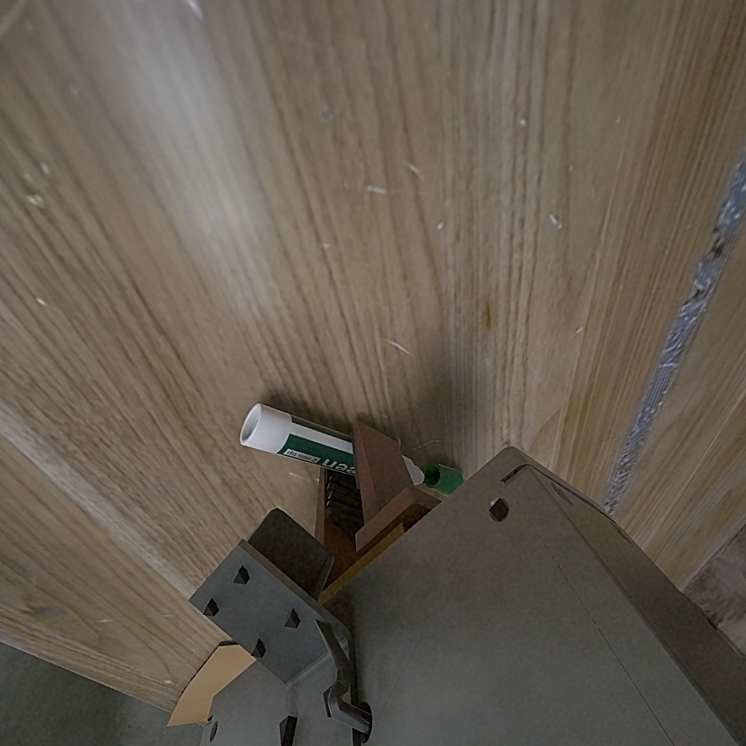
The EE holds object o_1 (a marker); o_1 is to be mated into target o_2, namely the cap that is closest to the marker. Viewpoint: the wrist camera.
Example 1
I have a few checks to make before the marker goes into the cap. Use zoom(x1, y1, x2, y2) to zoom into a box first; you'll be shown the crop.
zoom(370, 440, 470, 540)
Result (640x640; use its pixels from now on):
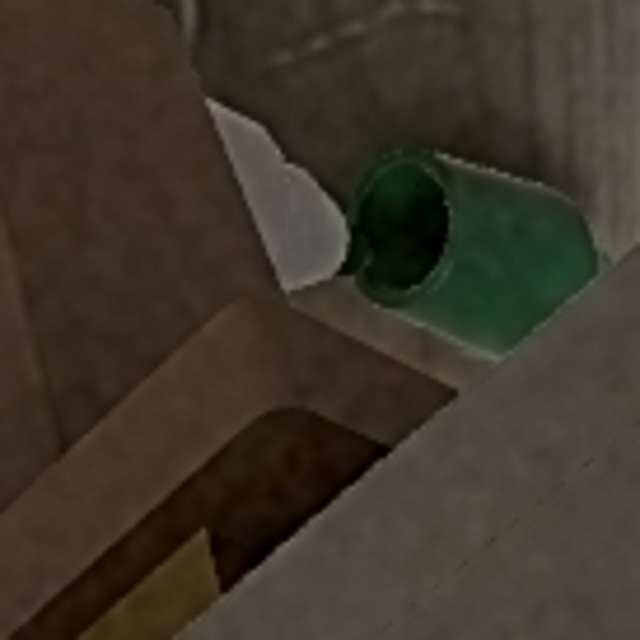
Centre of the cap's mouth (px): [399, 227]
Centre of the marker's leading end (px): [367, 257]
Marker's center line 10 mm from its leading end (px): [299, 235]
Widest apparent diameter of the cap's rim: 129 px
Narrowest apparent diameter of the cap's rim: 91 px
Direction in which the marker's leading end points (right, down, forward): [0.74, 0.40, 0.55]
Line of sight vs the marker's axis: 40°
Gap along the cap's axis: 4 mm
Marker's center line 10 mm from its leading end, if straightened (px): [292, 230]
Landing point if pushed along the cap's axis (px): [399, 268]
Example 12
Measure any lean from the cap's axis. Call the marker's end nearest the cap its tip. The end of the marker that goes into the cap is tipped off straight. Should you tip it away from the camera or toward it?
toward
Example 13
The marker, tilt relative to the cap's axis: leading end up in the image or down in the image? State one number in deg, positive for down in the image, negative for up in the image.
-1
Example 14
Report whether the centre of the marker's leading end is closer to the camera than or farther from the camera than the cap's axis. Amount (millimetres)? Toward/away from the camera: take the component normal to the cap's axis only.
Closer, 2 mm
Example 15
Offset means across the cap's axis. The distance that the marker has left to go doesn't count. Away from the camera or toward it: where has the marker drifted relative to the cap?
Toward it
